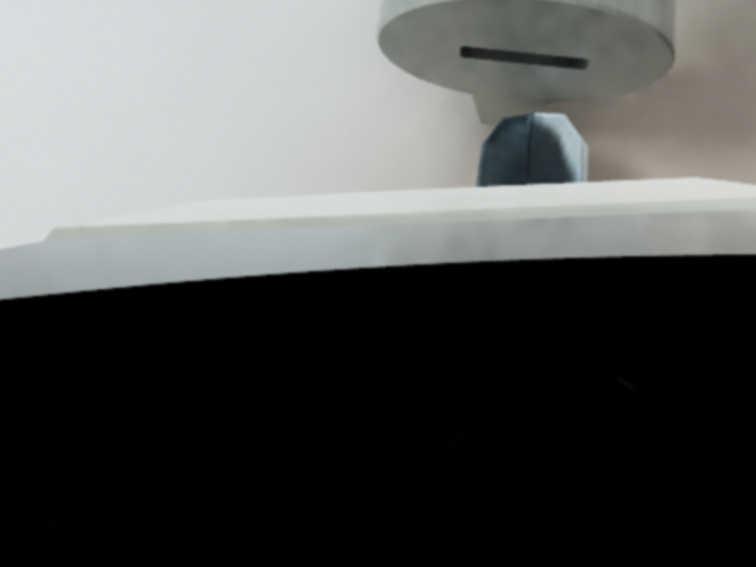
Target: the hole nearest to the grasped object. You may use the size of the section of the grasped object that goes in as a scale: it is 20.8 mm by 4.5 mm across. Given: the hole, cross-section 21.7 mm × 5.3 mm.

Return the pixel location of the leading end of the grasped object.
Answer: (535, 116)
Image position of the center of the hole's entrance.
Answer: (524, 58)
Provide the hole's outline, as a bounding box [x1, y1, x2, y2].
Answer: [459, 45, 591, 70]
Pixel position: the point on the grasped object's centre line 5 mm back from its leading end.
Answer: (534, 140)
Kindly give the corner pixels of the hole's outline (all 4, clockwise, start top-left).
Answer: (460, 45), (591, 59), (585, 70), (459, 57)
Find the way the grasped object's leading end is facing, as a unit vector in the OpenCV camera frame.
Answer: [0.07, -0.95, 0.29]
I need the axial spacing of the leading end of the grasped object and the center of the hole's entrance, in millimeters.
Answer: 3.5 mm
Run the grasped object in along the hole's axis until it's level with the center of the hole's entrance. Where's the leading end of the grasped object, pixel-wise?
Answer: (537, 98)
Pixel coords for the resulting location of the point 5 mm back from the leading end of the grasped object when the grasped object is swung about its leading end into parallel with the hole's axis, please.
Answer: (534, 141)
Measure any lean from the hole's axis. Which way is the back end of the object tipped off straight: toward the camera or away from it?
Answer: The back end is tipped toward the camera.
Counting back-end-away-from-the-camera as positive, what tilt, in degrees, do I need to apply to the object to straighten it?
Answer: 8 degrees
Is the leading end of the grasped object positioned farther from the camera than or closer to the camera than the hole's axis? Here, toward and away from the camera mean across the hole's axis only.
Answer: farther
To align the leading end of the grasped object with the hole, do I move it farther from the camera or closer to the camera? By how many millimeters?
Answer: closer, 21.9 mm
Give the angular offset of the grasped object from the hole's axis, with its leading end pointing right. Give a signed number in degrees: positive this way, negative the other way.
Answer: 0
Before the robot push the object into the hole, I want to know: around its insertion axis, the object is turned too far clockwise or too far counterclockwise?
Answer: Too far counterclockwise
